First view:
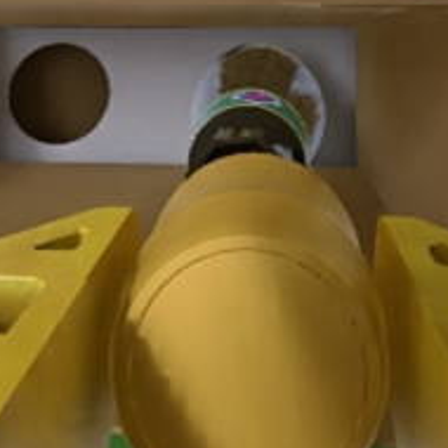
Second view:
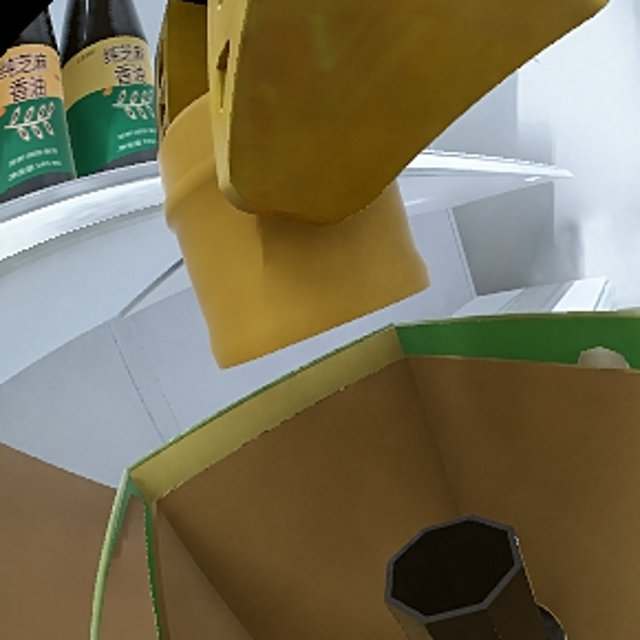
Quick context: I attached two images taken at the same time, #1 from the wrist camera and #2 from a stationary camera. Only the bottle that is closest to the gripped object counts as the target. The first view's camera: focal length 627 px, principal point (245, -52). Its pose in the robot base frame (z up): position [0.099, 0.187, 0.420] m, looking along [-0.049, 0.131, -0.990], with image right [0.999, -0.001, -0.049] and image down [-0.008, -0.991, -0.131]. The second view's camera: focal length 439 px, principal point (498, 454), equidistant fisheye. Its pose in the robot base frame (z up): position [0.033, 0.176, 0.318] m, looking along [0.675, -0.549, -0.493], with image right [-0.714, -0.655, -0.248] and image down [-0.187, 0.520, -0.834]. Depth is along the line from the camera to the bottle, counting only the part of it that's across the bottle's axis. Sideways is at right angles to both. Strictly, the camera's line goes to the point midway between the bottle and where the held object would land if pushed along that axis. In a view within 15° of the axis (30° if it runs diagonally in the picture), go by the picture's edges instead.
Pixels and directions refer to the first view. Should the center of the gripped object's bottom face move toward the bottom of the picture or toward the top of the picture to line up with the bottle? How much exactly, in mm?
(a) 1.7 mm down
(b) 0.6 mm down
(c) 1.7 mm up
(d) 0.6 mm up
a

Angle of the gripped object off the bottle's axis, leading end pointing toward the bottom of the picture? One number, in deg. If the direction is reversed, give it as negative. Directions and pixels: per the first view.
-1

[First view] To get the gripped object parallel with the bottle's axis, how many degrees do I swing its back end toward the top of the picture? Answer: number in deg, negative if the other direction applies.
1

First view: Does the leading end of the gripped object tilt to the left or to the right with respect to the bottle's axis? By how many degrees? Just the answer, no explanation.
0°

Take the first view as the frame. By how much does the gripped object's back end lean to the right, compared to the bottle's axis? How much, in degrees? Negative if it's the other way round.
0
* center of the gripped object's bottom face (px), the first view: (254, 258)
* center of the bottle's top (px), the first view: (241, 193)
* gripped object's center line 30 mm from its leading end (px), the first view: (248, 355)
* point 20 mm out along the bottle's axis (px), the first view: (235, 218)
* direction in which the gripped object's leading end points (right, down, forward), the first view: [0.04, 0.11, 0.99]
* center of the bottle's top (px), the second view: (450, 563)
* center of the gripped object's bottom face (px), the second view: (323, 320)
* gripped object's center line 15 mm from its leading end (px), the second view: (292, 226)
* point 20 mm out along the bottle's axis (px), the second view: (411, 477)
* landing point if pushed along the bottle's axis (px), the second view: (427, 559)
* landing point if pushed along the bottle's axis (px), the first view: (261, 186)

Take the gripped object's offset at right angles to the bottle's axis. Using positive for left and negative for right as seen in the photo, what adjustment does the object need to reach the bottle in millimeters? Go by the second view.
-3.6 mm

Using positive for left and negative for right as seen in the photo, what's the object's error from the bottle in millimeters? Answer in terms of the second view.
+3.6 mm
